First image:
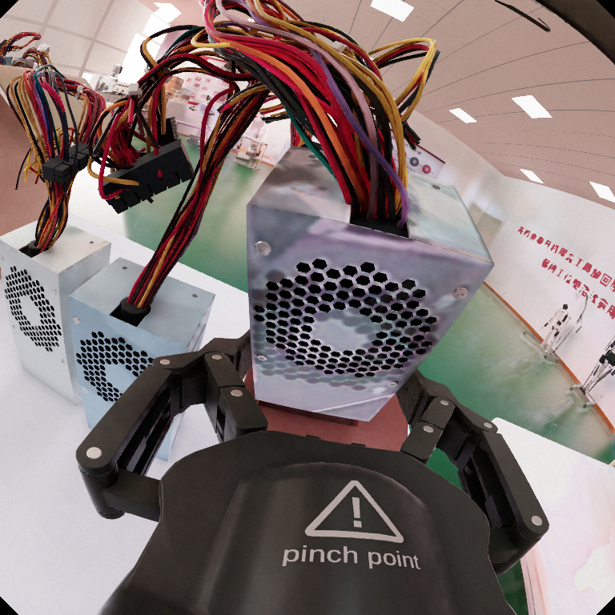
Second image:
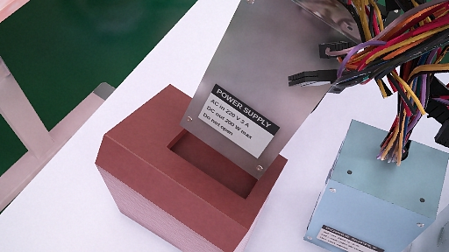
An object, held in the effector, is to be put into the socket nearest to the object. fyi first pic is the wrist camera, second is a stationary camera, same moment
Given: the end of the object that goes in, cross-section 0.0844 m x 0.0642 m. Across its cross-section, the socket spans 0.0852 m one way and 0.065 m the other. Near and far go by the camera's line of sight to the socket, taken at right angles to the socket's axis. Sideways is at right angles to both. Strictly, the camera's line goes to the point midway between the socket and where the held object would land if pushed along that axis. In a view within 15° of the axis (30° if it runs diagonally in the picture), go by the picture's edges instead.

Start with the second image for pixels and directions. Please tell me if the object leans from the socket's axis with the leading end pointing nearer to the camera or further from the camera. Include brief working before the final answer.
If it were straight, the object would be seen about 53° from end-on
It's seen about 48° from end-on
Its rear end leans 53 - 48 = 5° nearer to the camera, so its leading end points further from the camera
Answer: Further
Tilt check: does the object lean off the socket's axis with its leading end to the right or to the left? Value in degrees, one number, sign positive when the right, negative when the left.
-2
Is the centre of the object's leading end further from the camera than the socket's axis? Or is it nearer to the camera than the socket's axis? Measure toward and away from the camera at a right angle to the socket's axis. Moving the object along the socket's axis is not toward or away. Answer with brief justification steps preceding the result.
The second image: leading end at [233, 132], socket at [220, 154]
The first image: leading end at [319, 373], socket at [314, 380]
Let g be the gap along the axis, d the offset away from the second image's camera, and s the offset to the right in the second image
s ≈ 1.0 mm
In the second image it looks 23.2 mm out along the axis: 0.77 g + 0.64 d = 23.2
In the first image it looks 6.5 mm out along the axis: 0.39 g - 0.86 d - 0.32 s = 6.5
Solving: g = 26.7 mm, d = 4.2 mm
Answer: Further
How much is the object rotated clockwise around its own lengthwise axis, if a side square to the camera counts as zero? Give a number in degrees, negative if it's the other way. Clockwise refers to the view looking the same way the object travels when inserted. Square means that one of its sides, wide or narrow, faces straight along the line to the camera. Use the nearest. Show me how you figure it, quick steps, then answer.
Across its leading end, its midline runs from [196, 107] to [271, 159]
Square to the camera, that would run from [195, 108] to [272, 157]
So it's rolled about 4° clockwise
Answer: 4
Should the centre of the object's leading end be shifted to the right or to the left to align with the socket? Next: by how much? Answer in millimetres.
Left, 1.0 mm
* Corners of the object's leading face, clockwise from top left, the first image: [275, 329], [373, 349], [368, 421], [255, 399]
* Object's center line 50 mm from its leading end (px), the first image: [331, 336]
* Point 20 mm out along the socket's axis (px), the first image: [319, 372]
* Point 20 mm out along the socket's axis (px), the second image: [228, 139]
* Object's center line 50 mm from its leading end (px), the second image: [257, 95]
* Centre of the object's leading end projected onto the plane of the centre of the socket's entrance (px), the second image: [222, 152]
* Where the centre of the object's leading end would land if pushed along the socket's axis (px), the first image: [313, 385]
